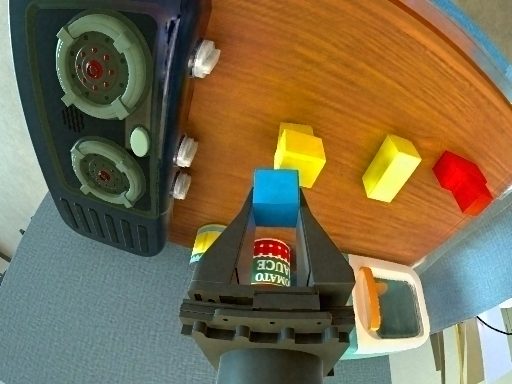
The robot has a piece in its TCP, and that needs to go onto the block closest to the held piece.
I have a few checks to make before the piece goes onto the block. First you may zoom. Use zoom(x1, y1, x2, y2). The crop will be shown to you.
zoom(210, 120, 370, 280)
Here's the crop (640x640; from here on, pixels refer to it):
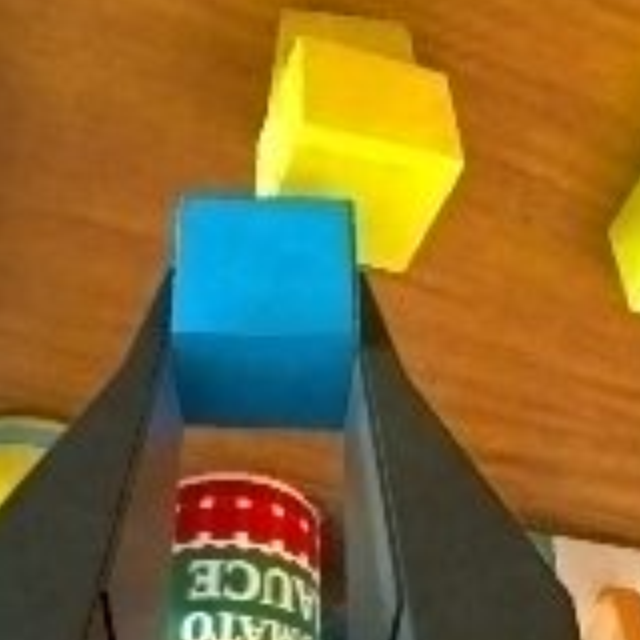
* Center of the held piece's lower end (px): (266, 248)
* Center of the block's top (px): (356, 203)
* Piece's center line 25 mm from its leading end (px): (262, 364)
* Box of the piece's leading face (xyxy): [180, 191, 354, 299]
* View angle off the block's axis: 41°
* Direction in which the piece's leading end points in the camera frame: [0.08, -0.79, 0.61]
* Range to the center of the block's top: 18.4 cm
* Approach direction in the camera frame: [0.09, -0.72, 0.69]
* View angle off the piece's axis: 50°
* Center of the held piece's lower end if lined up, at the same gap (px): (357, 228)
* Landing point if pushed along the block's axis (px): (267, 223)

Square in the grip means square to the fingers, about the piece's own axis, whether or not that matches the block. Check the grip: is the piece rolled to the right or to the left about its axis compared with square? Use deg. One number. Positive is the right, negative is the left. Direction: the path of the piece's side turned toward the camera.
1

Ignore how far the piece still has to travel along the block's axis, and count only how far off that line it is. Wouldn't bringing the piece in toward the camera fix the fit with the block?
Yes

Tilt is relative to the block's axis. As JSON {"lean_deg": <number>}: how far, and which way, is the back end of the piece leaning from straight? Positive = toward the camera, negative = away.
{"lean_deg": -6}

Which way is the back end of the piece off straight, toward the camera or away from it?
Away from the camera, by 6°.

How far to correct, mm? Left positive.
-16.2 mm

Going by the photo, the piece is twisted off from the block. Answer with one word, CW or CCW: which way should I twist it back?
CW

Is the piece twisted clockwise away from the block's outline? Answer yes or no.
No
